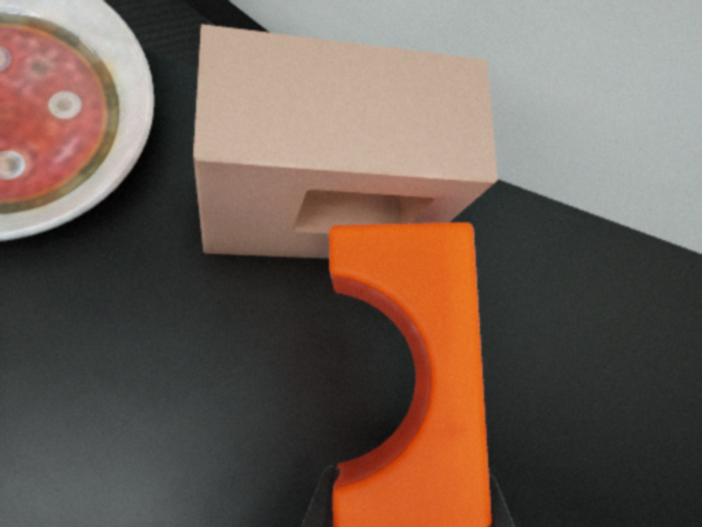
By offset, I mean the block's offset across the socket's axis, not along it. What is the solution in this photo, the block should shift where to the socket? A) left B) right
A

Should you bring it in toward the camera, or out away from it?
Out away from it

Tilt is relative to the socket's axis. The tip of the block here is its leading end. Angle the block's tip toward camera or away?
away

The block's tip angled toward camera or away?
toward
